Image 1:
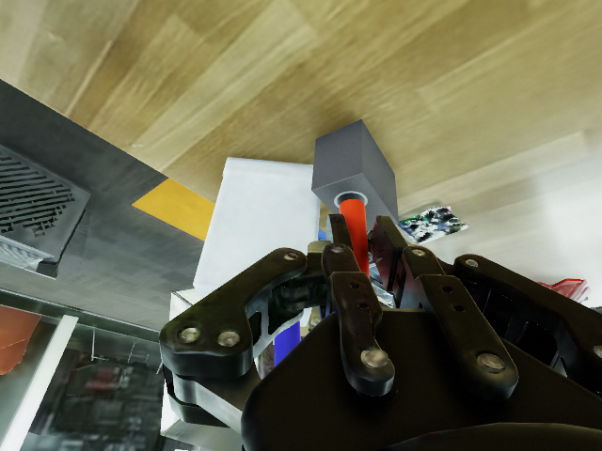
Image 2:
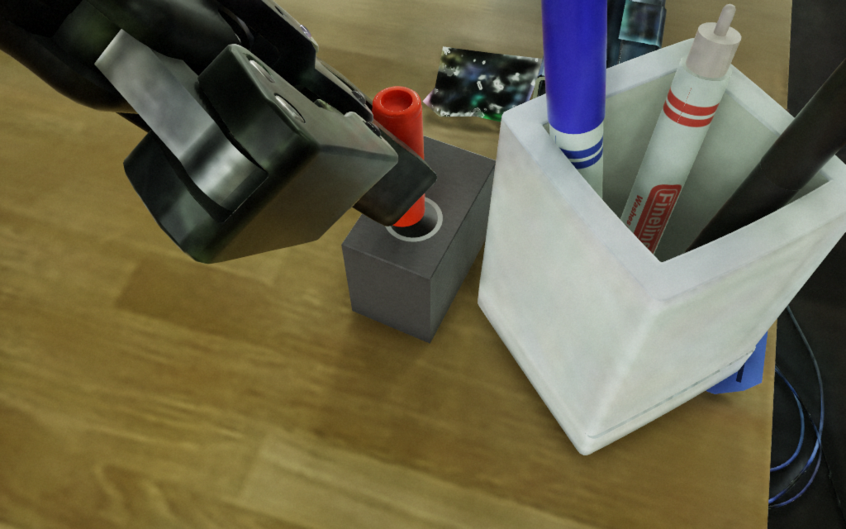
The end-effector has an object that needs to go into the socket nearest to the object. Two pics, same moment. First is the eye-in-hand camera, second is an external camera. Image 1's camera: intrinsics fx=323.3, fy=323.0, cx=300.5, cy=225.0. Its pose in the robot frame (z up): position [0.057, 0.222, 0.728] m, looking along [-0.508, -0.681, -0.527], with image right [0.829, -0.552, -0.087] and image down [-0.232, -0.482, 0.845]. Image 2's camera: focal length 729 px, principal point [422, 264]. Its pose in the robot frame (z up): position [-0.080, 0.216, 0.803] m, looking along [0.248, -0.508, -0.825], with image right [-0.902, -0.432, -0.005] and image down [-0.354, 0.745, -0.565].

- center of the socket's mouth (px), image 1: [350, 201]
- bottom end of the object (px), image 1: [351, 206]
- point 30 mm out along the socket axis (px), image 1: [350, 246]
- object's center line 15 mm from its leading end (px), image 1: [353, 229]
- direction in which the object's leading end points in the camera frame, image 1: [0.04, -0.86, 0.51]
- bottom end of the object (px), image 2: [402, 210]
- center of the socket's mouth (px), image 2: [413, 217]
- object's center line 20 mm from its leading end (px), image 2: [400, 165]
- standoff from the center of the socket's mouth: 6.1 mm
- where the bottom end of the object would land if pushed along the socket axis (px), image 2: [403, 221]
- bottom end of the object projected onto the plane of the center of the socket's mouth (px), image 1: [351, 197]

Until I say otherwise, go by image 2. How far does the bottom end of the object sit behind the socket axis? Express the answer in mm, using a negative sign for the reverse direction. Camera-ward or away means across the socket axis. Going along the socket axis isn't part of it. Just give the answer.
-1.5

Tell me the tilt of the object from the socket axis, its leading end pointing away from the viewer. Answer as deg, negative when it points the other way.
-3

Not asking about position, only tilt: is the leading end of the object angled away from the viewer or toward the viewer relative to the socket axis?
toward

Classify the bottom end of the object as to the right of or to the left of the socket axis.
left

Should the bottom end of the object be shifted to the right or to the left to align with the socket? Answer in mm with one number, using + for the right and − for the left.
3.4

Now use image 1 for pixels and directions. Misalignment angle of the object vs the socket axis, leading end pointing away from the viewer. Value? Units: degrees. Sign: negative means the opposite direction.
-1

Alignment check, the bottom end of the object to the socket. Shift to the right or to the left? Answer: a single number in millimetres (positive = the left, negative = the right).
0.7
